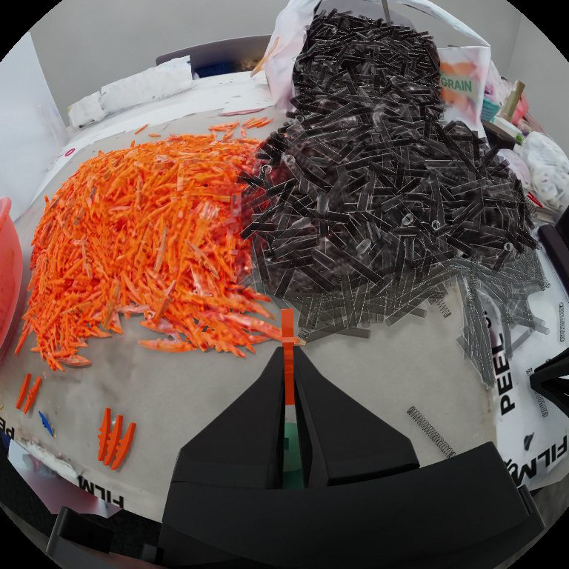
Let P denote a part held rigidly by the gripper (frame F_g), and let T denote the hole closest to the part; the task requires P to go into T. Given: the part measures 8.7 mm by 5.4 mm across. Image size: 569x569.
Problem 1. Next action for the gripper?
Swing the part's rear end 6° away from the camera, pivoting on its leading end. Shift the part 5 mm left and 4 mm toward the camera. Then slide it straight in.
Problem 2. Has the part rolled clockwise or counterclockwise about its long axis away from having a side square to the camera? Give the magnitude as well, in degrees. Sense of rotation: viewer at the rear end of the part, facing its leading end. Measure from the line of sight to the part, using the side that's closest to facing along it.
Counterclockwise, 1°
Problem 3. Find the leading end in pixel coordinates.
x=289, y=404
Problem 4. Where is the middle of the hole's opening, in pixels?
x=280, y=443
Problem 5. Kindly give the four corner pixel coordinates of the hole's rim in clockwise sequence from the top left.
x=272, y=437, x=288, y=437, x=288, y=449, x=271, y=449
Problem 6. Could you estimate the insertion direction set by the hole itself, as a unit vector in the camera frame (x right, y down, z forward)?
[0.03, 1.00, -0.06]
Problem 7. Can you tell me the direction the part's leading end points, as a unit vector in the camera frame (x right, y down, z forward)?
[0.03, 1.00, 0.05]
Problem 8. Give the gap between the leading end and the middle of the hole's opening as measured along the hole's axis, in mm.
21 mm
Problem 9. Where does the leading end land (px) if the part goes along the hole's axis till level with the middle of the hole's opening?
x=290, y=438
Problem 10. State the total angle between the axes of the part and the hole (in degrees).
6°
